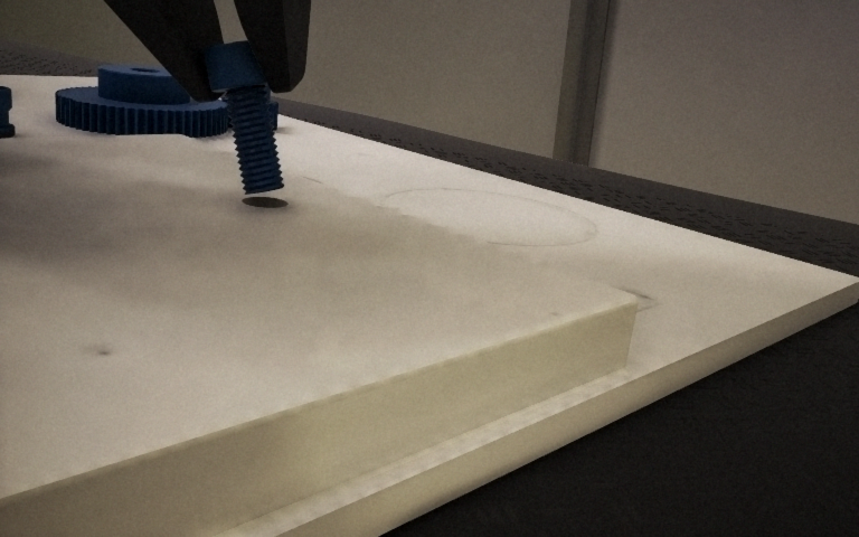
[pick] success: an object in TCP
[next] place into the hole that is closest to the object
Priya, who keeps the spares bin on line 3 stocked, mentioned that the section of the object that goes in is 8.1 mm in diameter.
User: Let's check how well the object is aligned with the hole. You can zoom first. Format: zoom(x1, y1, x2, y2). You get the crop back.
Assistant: zoom(120, 40, 370, 290)
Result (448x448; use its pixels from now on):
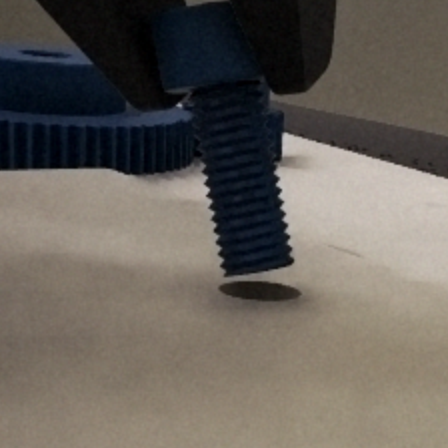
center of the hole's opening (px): (260, 290)
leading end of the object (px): (258, 270)
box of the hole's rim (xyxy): [219, 280, 300, 300]
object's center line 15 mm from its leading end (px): (232, 132)
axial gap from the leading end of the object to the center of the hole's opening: 3.3 mm
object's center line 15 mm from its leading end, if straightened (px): (266, 132)
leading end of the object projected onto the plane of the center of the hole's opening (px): (257, 299)
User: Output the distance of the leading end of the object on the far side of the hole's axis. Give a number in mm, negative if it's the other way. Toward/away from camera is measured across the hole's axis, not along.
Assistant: -4.4
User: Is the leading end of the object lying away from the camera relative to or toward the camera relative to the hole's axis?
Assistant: toward
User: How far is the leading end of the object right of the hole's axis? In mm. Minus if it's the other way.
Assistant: -0.3
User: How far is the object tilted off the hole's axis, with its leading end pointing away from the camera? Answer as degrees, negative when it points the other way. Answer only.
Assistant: -9
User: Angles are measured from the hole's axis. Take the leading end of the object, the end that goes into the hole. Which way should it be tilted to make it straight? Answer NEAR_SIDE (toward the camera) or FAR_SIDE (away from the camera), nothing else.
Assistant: FAR_SIDE
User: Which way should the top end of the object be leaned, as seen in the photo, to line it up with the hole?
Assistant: Right
